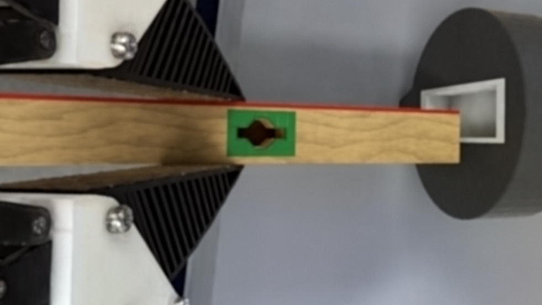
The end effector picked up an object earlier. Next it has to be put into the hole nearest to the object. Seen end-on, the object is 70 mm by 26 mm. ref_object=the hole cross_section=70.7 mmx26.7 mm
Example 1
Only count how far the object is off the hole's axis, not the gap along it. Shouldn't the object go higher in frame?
Yes

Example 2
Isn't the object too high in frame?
No

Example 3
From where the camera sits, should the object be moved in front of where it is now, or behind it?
in front

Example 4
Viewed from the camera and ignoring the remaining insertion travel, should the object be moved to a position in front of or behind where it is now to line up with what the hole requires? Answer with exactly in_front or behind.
in_front
